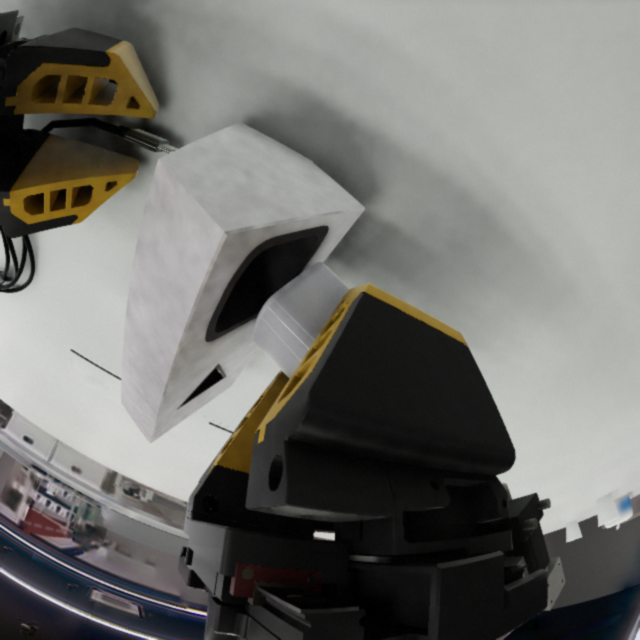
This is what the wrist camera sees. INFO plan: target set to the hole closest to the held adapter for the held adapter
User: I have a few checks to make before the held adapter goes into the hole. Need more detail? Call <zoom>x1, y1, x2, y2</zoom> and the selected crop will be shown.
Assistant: <zoom>150, 190, 360, 400</zoom>
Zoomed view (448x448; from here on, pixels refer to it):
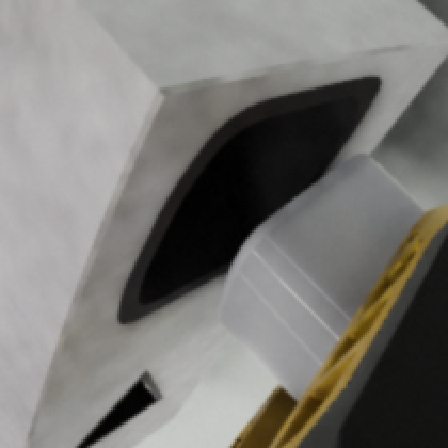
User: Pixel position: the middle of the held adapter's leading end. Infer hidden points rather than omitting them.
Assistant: (284, 235)
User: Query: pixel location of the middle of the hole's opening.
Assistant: (248, 201)
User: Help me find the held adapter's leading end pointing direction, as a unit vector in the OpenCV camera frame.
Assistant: [-0.70, -0.71, 0.08]
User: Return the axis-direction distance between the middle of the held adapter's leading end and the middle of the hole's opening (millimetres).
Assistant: 4.0 mm
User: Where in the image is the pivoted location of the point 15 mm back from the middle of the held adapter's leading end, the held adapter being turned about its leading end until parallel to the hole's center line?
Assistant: (340, 296)
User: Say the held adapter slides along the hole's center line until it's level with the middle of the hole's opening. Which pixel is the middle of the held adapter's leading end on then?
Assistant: (269, 219)
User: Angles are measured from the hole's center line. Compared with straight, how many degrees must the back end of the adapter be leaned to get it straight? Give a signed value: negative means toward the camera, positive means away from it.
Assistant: -2°
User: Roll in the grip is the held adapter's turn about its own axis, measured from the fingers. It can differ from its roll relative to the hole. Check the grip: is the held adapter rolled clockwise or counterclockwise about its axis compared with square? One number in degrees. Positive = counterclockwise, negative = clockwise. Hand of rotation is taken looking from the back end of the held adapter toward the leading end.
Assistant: 15
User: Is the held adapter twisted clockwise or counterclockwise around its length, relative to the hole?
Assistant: Counterclockwise
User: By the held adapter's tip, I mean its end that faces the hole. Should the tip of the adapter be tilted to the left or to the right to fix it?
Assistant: The tip should be tilted to the right.
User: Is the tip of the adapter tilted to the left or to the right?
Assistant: The tip is tilted to the left.
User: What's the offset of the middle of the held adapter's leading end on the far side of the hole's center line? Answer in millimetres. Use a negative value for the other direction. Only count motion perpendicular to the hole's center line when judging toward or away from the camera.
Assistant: 16.3
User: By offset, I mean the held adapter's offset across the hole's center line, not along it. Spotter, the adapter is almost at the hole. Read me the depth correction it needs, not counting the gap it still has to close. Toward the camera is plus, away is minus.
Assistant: +16.3 mm
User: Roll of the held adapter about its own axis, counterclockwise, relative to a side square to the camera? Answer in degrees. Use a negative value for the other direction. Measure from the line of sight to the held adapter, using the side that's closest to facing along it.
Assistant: -29
